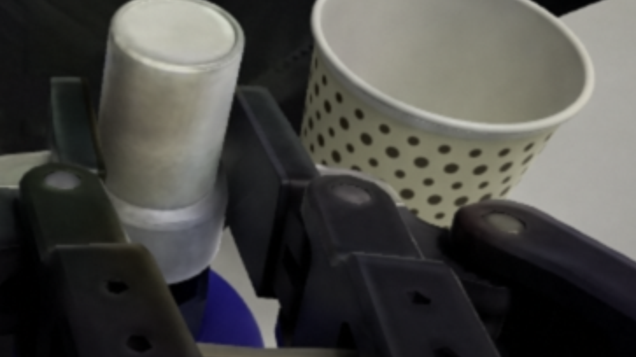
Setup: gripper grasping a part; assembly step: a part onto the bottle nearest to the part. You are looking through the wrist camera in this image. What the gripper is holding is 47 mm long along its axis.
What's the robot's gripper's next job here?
Shift the part 2.4 mm to the right and 7.3 mm toward the viewer. Then slide it straight on.
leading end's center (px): (143, 227)
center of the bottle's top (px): (150, 269)
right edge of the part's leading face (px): (219, 241)
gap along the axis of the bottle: 3.2 mm
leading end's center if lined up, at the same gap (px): (151, 258)
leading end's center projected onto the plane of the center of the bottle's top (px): (141, 238)
